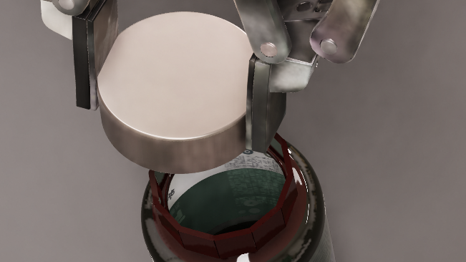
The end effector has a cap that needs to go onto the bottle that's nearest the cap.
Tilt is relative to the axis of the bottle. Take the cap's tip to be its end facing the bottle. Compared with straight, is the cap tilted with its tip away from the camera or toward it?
It's tilted with its tip toward the camera.
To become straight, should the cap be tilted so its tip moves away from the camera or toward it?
It should be tilted so its tip moves away from the camera.
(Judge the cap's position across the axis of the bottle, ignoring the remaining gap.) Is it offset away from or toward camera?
Away
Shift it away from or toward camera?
Toward
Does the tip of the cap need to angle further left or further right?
Further right
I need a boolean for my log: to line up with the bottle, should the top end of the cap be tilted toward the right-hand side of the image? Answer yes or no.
no
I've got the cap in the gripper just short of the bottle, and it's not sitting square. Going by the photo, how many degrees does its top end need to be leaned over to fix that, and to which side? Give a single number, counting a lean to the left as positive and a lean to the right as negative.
8.5°
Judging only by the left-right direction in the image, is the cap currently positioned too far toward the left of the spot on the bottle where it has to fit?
Yes
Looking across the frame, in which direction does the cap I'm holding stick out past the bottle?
To the left.
